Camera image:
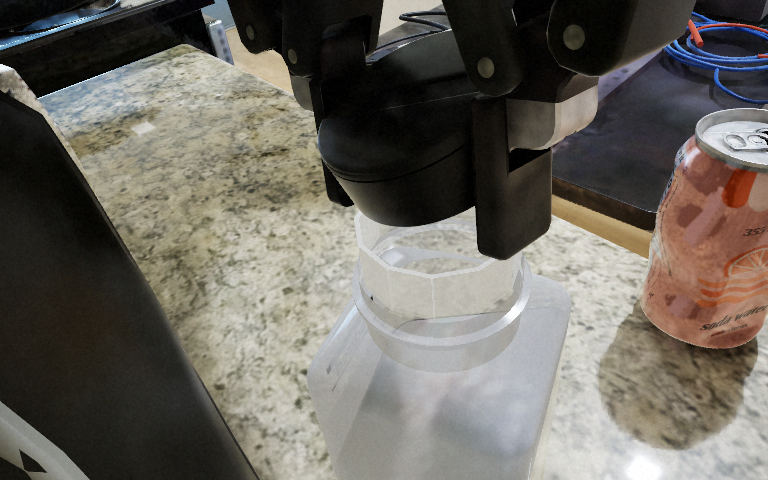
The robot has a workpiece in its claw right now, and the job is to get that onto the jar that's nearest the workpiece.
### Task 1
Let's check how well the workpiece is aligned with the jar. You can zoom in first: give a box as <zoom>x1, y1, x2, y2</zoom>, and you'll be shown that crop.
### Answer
<zoom>230, 30, 590, 390</zoom>
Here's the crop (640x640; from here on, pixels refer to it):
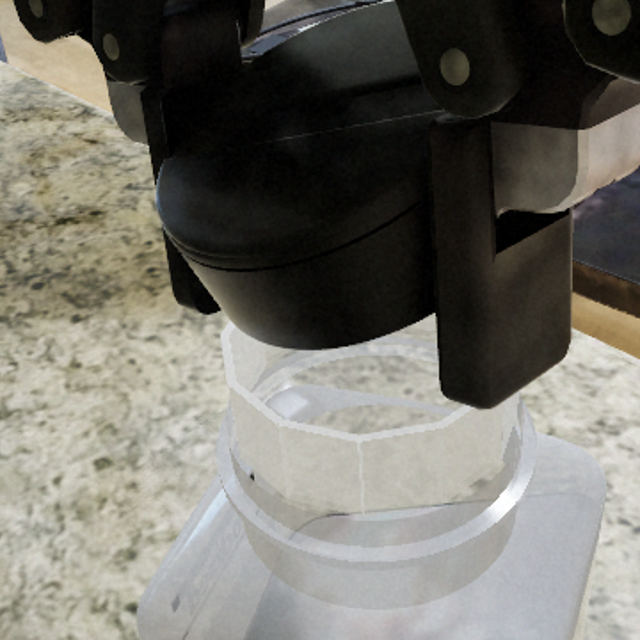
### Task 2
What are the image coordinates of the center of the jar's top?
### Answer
(368, 335)
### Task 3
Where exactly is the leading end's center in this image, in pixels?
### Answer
(372, 219)
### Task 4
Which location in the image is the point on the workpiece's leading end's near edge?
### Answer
(385, 339)
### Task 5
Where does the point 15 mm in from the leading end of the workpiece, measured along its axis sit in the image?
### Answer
(331, 142)
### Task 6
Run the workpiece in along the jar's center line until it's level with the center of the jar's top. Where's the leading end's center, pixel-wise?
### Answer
(376, 305)
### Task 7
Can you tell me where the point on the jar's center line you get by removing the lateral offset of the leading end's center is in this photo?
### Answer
(363, 248)
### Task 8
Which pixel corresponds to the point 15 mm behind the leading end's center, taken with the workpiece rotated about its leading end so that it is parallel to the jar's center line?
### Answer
(369, 128)
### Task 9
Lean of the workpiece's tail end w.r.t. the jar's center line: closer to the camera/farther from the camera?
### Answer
closer
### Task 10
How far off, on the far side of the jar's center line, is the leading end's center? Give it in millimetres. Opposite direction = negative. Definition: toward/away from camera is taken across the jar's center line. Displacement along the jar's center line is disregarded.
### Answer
8
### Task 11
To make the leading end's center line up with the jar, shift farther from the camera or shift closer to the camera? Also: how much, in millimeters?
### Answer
8 mm closer
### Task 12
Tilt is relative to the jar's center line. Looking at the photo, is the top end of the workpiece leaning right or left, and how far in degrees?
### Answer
Left, 21°
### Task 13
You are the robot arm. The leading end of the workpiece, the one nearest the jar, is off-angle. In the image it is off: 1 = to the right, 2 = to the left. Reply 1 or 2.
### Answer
1
